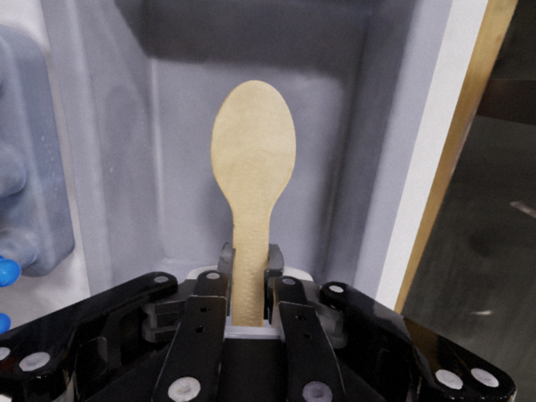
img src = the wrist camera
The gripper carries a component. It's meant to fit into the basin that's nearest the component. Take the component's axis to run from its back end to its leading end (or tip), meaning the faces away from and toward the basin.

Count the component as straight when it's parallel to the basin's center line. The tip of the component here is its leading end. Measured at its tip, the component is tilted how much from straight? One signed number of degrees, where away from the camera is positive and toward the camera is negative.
+10.9°

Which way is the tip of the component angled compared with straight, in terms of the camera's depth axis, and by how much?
Away from the camera, 10.9°

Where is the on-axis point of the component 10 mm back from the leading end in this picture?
(253, 249)

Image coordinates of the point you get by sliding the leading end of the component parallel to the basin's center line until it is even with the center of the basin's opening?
(257, 225)

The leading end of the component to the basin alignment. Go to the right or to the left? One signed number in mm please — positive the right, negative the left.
-20

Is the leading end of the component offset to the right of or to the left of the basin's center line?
Right

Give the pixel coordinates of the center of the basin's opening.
(233, 182)

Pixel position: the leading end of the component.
(254, 243)

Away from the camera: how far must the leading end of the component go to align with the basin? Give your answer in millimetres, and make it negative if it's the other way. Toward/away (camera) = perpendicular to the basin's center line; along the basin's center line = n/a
-22

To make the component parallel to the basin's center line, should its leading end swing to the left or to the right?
Right

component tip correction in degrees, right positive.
1.6

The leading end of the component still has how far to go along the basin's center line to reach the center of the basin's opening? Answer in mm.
20 mm
